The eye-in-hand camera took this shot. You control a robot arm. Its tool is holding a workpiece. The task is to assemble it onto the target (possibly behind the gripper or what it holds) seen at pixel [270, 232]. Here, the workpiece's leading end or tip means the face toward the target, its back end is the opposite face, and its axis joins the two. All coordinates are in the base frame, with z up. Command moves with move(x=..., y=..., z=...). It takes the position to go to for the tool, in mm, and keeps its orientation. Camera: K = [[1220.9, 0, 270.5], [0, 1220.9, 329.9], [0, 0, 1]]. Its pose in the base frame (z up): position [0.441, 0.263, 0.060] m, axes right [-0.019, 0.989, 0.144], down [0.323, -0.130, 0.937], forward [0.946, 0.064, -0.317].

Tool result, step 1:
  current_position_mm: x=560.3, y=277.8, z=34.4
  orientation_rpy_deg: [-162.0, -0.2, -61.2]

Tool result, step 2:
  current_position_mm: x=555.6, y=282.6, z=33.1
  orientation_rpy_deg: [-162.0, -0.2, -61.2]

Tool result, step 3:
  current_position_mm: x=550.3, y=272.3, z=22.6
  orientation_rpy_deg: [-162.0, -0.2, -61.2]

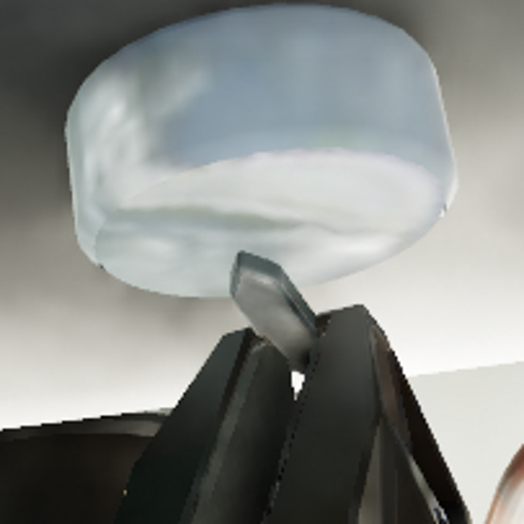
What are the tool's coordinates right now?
x=550.3, y=272.3, z=22.6
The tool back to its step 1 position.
move(x=560.3, y=277.8, z=34.4)
